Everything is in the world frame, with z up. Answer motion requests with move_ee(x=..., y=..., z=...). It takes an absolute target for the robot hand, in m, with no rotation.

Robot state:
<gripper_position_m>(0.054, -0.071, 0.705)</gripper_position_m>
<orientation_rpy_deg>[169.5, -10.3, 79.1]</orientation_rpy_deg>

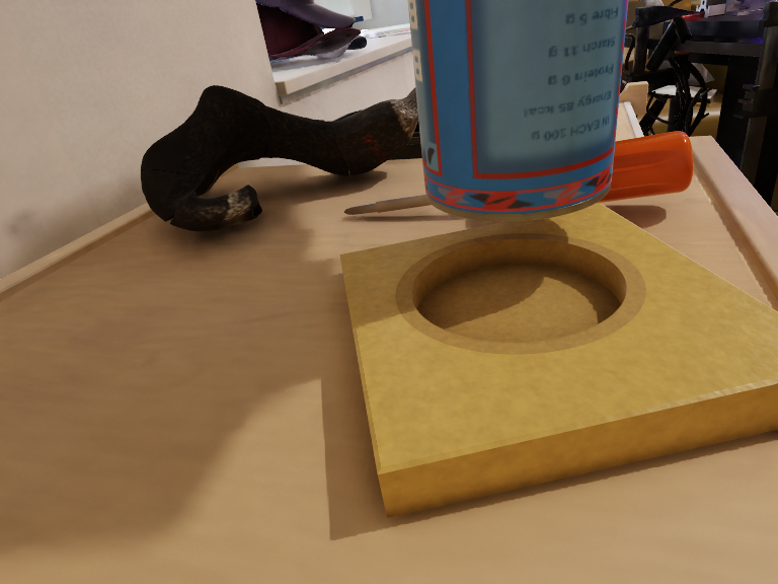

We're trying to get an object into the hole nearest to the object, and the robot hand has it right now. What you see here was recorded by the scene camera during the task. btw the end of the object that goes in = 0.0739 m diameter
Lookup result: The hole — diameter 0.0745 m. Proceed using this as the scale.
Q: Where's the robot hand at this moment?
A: (0.054, -0.071, 0.705)
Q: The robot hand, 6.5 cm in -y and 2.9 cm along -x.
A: move_ee(x=0.025, y=-0.136, z=0.705)
